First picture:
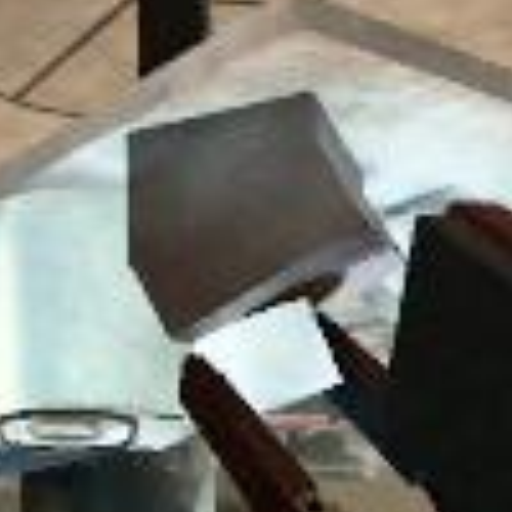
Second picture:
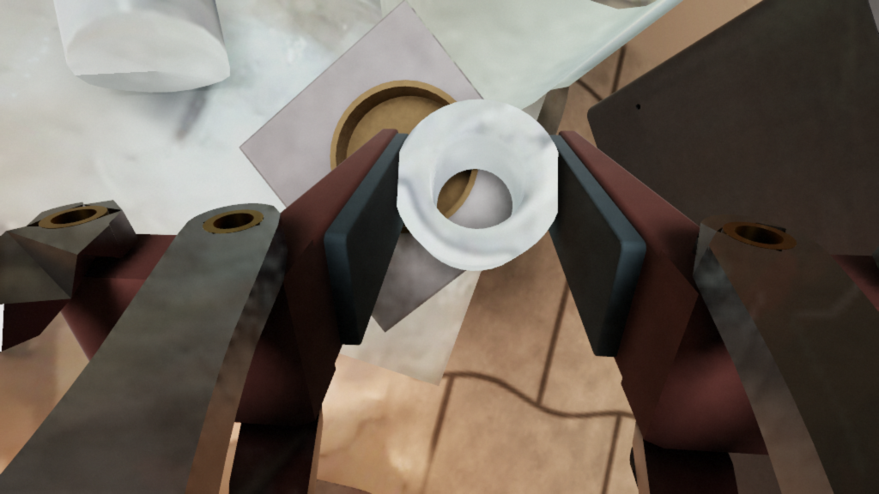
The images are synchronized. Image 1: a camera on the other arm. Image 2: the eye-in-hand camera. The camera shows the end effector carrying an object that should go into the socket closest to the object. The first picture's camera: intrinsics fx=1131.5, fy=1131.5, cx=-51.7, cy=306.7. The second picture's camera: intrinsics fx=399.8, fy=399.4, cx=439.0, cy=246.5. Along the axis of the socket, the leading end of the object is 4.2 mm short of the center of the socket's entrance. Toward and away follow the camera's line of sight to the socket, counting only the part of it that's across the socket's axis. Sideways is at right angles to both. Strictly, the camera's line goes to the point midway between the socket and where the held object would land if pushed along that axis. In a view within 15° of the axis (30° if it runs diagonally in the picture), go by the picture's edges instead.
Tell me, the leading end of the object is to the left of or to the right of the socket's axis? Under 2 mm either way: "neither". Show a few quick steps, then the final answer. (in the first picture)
Leading end at [248, 322], socket at [284, 309]
Gap along the axis ≈ 4.2 mm
Pushed straight in, it lands at [242, 311]
Its miss has a component of 37.7 px left
Scale that way ≈ 3.16 px/mm
Offset = 37.7 / 3.16 = 11.9 mm
Answer: left
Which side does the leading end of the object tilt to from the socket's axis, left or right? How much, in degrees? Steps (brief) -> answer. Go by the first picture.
Leading end at [248, 322]
20 mm back along its center line: [273, 381]
If it were straight, that would be at [279, 377]
The difference has a component of 7.5 px left
At about 3.29 px/mm, that's 7.5 / 3.29 = 2.3 mm
Its rear end leans asin(2.3 / 20) = 7° that way, so its leading end points right
Answer: 7° right
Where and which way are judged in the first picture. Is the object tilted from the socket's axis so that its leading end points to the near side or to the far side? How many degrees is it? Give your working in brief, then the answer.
If it were straight, the object would be seen about 76° from end-on
It's seen about 85° from end-on
Its rear end leans 85 - 76 = 9° to the far side, so its leading end points to the near side
Answer: 9° to the near side
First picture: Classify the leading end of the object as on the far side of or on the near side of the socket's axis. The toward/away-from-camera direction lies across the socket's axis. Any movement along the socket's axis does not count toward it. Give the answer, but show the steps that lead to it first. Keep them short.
The first picture: leading end at [248, 322], socket at [284, 309]
The second picture: leading end at [474, 205], socket at [403, 157]
Let g be the gap along the axis, d the offset away from the first picture's camera, and s the offset to the right in the first picture
s ≈ -11.9 mm
In the first picture it looks -1.5 mm out along the axis: 0.97 g + 0.24 d = -1.5
In the second picture it looks -24.5 mm out along the axis: 0.22 g + 0.89 d + 0.4 s = -24.5
Solving: g = 4.2 mm, d = -23.2 mm
Answer: near side
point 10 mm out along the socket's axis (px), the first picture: [299, 334]
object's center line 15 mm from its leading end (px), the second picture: [475, 193]
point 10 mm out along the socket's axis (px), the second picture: [396, 153]
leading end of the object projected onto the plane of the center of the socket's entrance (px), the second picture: [474, 205]
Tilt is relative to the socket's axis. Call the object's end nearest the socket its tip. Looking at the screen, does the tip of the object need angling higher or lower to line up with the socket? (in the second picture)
Higher
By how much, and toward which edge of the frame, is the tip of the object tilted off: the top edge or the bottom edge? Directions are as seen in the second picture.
11° toward the bottom edge
